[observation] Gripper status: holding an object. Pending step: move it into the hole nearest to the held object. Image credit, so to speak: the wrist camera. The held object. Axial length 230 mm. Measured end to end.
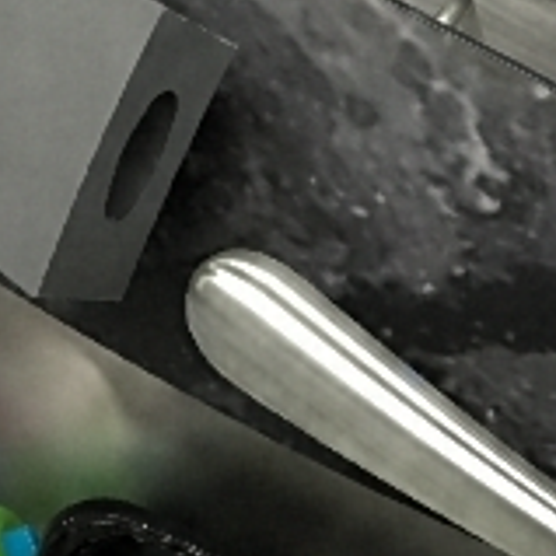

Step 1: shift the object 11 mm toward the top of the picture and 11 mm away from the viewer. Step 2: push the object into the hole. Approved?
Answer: Not yet. That move goes the wrong way. Swing the object's back end 5° toward the top of the picture and 7° toward the viewer, pivoting on its leading end. Shift the object 11 mm toward the top of the picture and 11 mm toward the viewer. Then guide it straight in.
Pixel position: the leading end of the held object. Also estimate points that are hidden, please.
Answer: [194, 274]
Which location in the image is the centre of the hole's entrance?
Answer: [140, 156]
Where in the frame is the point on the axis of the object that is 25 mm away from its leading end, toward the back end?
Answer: [312, 364]
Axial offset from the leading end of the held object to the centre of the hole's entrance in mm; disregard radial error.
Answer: 13 mm
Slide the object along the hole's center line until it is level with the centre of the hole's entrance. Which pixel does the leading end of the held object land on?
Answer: [139, 238]
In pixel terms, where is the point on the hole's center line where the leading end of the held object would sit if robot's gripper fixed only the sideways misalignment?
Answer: [198, 192]
